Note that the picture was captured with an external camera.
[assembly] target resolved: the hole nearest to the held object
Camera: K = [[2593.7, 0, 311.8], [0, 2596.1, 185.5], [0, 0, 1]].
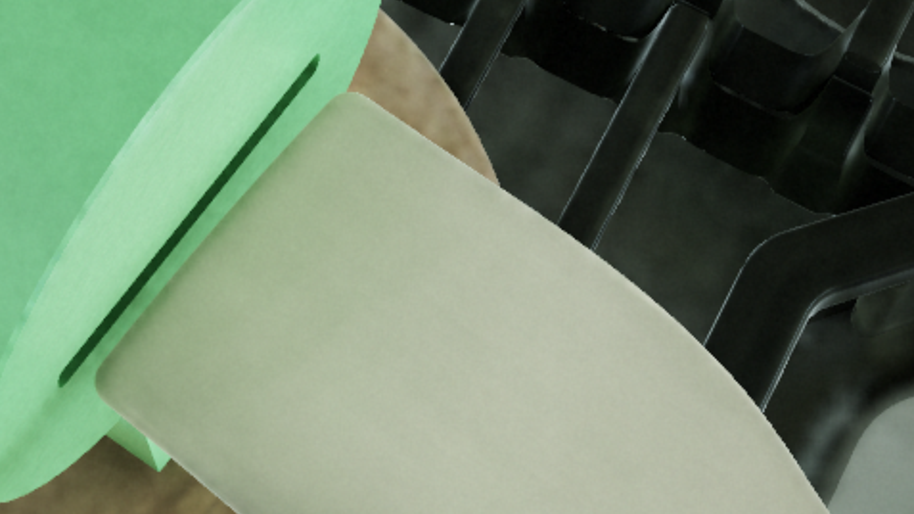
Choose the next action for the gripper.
Swing the held object's back end 3° toward the top of the picture, pivoting on its leading end. Turn it 3° clockwise, as seen from its back end. Then slide it straight in.
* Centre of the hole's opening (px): (192,216)
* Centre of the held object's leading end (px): (213,228)
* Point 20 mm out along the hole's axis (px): (305,293)
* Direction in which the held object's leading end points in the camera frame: [-0.78, -0.58, 0.23]
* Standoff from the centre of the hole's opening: 3.5 mm
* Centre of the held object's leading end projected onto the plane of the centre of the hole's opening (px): (193,215)
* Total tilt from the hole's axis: 3°
